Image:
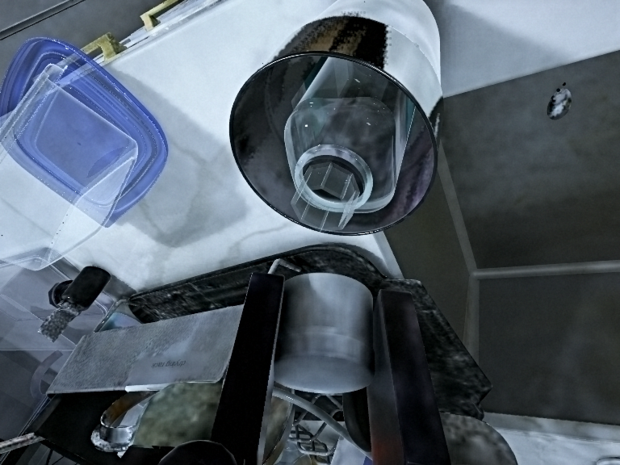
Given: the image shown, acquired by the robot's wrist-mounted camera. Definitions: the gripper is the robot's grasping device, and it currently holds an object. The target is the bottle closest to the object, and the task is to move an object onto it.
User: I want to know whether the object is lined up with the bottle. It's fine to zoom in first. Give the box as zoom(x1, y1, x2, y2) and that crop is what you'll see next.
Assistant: zoom(150, 130, 480, 460)
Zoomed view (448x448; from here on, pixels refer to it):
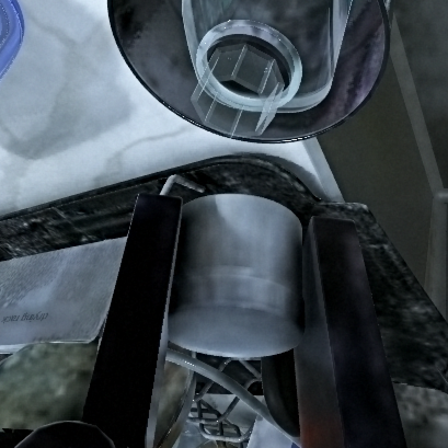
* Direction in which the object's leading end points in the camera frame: [0.07, -0.78, 0.63]
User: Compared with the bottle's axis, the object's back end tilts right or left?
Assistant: Right
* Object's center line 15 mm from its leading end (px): (232, 310)
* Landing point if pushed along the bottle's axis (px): (270, 125)
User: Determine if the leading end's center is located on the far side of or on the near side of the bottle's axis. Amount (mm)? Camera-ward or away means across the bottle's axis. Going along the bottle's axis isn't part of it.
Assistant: Far side, 0.7 mm
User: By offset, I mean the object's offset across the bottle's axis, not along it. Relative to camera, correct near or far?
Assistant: Near
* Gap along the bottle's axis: 27.0 mm
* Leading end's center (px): (236, 228)
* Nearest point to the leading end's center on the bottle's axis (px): (190, 208)
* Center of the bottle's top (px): (231, 108)
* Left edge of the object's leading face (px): (171, 218)
